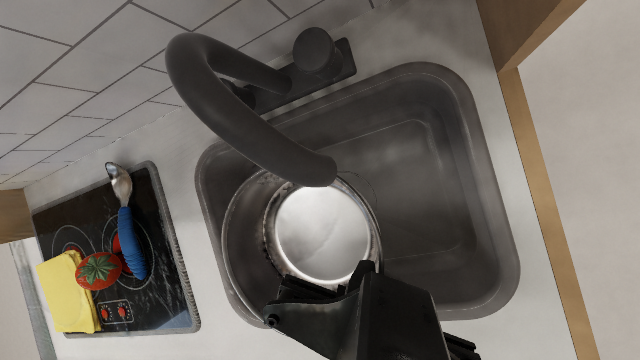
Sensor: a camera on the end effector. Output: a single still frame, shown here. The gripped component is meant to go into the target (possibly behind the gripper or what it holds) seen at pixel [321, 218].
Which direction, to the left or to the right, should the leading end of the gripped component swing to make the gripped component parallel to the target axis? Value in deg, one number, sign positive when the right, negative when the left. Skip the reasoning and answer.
0

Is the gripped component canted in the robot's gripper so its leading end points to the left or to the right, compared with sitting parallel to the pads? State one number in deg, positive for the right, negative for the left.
11

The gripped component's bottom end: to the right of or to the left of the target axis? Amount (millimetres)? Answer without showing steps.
1 mm left

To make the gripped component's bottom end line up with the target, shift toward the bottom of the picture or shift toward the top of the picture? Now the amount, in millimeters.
13 mm up
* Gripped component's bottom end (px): (319, 233)
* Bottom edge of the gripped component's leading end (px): (319, 284)
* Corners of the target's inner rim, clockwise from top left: (193, 160), (445, 60), (515, 305), (239, 322)
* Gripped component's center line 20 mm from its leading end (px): (309, 241)
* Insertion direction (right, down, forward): [0.38, -0.11, 0.92]
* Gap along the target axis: 0 mm
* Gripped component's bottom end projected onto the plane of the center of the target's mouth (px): (319, 233)
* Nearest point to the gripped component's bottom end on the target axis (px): (321, 218)
